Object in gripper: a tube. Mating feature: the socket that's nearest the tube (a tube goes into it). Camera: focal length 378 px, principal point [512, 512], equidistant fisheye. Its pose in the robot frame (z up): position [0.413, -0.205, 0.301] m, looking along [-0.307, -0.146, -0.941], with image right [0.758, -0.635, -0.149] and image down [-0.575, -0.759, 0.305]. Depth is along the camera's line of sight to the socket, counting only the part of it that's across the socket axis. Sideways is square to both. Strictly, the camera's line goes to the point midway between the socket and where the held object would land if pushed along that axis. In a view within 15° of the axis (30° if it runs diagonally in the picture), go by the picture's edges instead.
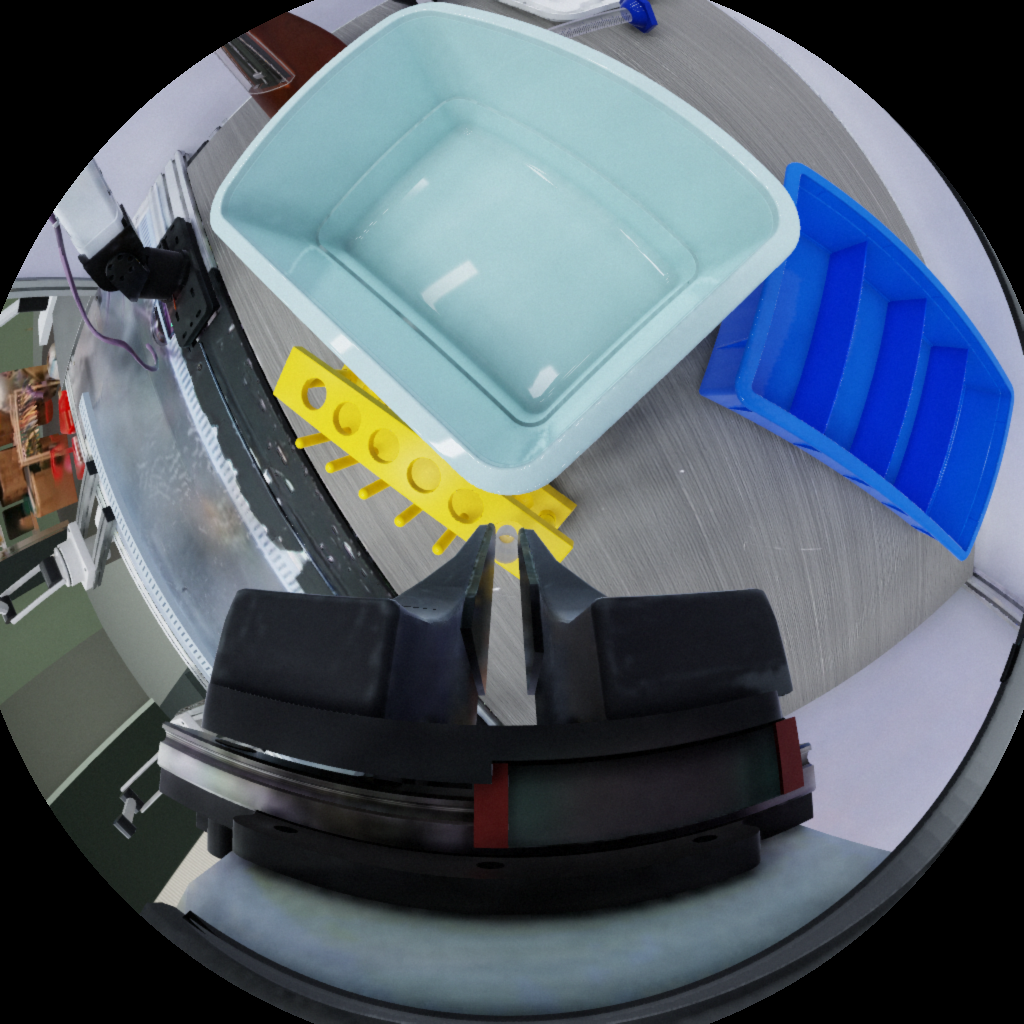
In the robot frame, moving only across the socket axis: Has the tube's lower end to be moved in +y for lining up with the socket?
No
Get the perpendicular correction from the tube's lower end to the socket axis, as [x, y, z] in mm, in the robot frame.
[-2.6, -3.4, 0.0]
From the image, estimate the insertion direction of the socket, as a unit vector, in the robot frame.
[0.00, 0.00, -1.00]
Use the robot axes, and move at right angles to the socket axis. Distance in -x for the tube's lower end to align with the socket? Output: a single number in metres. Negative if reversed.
0.003
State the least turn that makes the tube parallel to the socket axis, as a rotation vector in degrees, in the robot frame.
[8, -18, 0]
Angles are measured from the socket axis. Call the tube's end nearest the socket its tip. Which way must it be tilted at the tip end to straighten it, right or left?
right
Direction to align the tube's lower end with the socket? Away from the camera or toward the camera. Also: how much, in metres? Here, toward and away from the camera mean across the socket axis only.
0.004 m away
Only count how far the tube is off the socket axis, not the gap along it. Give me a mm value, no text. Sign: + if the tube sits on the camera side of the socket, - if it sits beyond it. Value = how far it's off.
4
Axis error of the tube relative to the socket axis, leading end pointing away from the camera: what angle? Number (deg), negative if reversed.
19
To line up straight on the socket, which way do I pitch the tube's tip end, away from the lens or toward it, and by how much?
Toward the lens, 19°
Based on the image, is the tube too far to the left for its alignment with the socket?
Yes
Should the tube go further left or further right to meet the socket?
right
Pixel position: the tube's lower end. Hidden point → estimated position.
[507, 534]
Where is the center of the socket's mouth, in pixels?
[508, 537]
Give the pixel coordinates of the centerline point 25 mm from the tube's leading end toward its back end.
[506, 537]
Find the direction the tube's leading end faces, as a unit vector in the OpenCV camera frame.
[-0.01, -0.02, 1.00]
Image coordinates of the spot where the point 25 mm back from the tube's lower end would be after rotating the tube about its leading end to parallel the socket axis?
[499, 551]
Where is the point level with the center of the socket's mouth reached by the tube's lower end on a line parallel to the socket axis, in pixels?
[508, 530]
